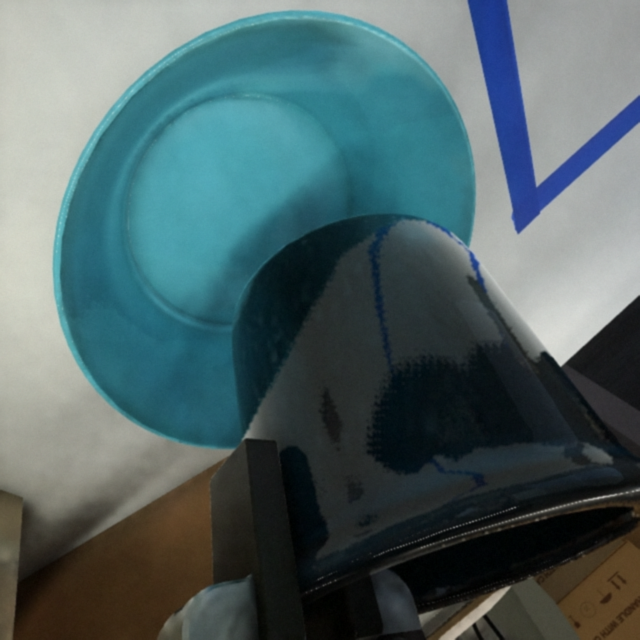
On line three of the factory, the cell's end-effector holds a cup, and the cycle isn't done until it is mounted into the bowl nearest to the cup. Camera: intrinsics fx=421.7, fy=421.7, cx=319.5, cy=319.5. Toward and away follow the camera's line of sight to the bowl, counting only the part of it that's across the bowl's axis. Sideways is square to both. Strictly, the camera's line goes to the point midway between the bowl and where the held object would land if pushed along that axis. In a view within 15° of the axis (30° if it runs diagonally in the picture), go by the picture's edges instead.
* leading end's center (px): (355, 316)
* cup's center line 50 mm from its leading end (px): (399, 429)
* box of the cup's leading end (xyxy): [232, 210, 470, 386]
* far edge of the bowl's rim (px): (401, 368)
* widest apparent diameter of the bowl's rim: 453 px
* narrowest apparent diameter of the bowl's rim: 374 px
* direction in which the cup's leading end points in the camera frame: [-0.22, -0.72, 0.66]
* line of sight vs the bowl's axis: 38.1 deg
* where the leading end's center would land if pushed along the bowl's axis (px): (332, 295)
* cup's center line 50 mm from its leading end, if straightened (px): (441, 395)
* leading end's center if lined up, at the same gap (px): (330, 303)
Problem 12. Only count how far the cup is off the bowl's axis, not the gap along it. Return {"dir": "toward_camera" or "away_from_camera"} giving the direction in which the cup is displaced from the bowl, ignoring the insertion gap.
{"dir": "away_from_camera"}
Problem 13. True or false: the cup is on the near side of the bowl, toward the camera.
False
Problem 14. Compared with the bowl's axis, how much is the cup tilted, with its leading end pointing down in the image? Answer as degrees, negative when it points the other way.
-19.5
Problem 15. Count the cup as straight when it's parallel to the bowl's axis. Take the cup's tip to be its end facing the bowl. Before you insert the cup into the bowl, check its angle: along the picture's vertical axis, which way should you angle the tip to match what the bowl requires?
Down
